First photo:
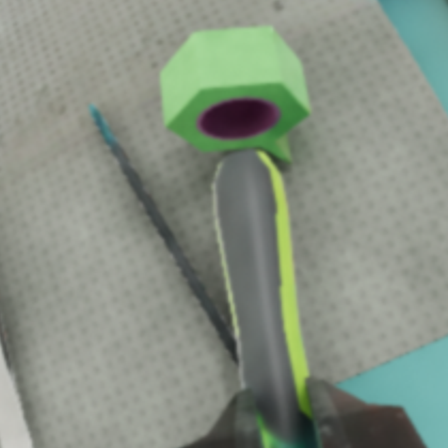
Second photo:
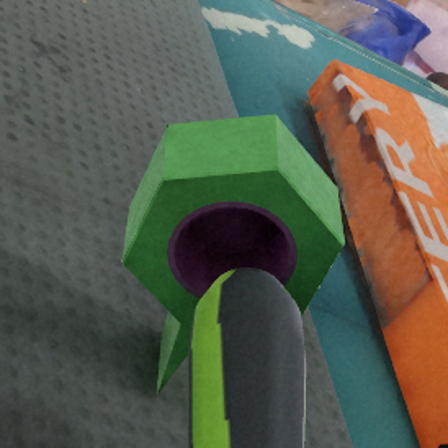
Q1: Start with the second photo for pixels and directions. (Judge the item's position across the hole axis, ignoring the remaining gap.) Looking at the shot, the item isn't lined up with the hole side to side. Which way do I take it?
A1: Left
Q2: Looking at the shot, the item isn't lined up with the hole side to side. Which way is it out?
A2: Right
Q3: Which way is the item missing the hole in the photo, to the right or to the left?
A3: It's missing it to the right.
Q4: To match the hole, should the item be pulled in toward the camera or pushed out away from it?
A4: Pushed out
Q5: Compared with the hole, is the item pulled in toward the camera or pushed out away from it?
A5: Pulled in
